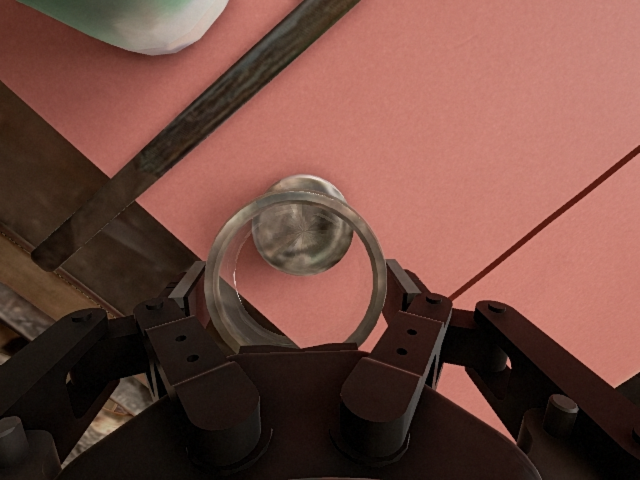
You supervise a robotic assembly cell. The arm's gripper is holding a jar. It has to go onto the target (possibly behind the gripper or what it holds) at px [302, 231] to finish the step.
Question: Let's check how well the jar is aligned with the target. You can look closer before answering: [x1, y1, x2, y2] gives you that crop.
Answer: [210, 200, 480, 470]
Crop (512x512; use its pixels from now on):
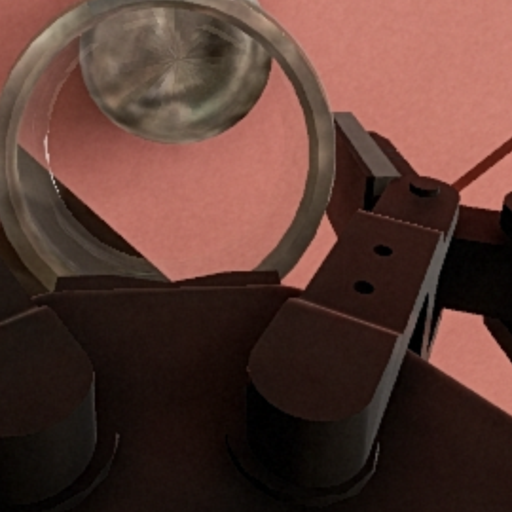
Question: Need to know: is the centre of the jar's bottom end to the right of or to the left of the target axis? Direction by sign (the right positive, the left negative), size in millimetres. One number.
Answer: -2.7
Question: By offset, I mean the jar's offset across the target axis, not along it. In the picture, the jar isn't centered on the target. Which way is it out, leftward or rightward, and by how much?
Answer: Leftward, 2.7 mm
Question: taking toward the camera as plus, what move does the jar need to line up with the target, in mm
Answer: +11.3 mm
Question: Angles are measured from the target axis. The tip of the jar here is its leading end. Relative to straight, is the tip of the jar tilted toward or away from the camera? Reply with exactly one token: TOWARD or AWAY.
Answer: AWAY
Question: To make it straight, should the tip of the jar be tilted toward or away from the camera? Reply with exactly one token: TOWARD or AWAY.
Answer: TOWARD
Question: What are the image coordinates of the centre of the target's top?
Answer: (176, 59)
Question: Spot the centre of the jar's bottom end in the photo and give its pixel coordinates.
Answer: (167, 140)
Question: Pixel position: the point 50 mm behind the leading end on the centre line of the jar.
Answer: (165, 150)
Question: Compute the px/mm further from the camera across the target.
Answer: 2.7
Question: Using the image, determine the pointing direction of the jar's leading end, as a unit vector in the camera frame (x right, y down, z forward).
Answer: [-0.06, 0.06, 1.00]
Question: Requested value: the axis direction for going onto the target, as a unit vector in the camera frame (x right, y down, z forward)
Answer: [-0.05, -0.30, 0.95]
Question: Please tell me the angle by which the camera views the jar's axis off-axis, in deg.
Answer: 2°
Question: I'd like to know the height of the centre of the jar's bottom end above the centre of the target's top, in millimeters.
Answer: 45.8 mm
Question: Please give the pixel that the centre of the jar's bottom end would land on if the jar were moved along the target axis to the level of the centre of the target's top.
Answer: (168, 89)
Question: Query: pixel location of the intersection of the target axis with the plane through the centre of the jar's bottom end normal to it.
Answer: (177, 103)
